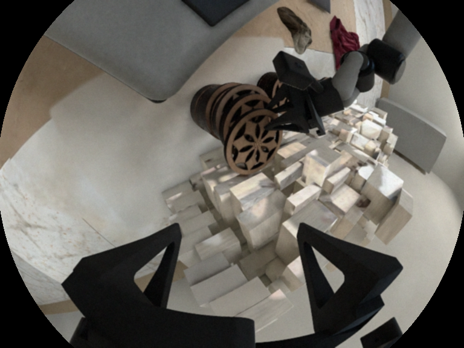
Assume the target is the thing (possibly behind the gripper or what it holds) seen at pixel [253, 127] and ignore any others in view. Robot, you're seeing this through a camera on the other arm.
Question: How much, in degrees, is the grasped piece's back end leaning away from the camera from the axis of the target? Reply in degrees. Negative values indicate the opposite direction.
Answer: 2

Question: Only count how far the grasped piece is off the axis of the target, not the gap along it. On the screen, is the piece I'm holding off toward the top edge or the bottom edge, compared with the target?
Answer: bottom

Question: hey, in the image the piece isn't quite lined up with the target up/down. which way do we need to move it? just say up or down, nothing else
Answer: up

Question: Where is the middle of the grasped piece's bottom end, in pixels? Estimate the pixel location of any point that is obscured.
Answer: x=254, y=142

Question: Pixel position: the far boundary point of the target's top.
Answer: x=272, y=139

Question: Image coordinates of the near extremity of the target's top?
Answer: x=228, y=112

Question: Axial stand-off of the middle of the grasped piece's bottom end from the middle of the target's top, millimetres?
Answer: Unclear at this size: about 4 to 38 mm. A closer look would help.

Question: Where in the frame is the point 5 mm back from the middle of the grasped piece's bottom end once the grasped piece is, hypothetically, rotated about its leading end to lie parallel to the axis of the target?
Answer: x=256, y=143

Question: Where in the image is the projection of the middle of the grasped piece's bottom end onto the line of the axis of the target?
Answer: x=259, y=130
